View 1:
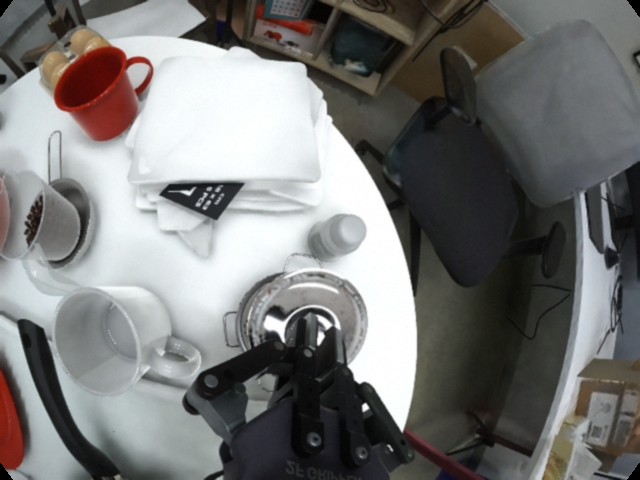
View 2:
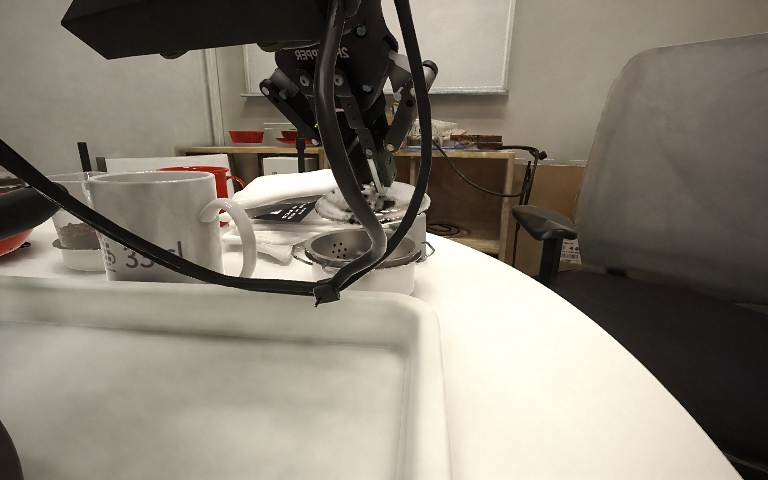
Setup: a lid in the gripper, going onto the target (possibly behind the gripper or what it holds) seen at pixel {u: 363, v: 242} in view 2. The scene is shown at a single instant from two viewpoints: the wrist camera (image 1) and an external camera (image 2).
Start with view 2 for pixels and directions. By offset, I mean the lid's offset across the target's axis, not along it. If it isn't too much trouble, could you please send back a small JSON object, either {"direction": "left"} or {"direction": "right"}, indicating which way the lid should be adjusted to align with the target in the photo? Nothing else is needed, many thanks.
{"direction": "left"}
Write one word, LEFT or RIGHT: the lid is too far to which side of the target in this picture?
RIGHT
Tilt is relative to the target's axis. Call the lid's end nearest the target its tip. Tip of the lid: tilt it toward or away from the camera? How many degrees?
Toward, 10°
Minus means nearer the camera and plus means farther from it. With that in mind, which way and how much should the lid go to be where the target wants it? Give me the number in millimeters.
-3.4 mm
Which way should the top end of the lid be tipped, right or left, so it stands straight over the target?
It should be tipped right.
